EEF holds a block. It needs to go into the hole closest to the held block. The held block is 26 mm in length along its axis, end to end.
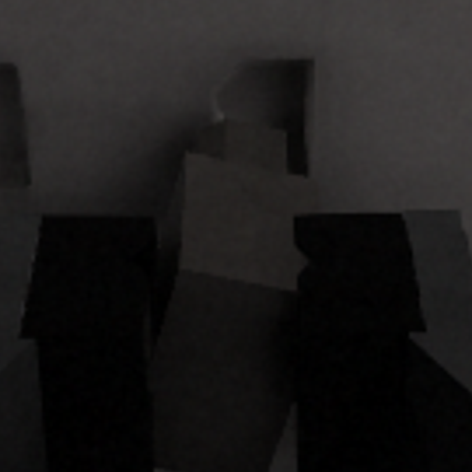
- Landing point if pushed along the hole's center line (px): (224, 143)
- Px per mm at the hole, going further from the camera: 7.5
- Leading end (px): (223, 190)
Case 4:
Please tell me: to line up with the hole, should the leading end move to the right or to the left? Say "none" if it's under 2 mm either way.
Right
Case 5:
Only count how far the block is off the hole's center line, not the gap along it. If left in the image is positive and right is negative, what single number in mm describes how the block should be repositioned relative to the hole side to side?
-4.0 mm
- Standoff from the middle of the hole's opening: 7.1 mm
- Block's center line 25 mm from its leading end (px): (222, 375)
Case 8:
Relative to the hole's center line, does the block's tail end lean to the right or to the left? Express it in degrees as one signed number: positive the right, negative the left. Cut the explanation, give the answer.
0
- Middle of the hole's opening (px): (263, 131)
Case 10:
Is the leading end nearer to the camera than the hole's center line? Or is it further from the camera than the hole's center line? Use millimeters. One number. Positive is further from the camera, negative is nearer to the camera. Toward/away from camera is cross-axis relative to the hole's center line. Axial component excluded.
+1.5
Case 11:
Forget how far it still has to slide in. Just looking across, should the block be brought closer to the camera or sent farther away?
closer
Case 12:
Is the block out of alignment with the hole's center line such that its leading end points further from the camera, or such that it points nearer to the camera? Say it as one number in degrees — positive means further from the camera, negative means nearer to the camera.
+6
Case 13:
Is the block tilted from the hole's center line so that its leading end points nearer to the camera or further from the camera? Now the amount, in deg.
Further, 6°
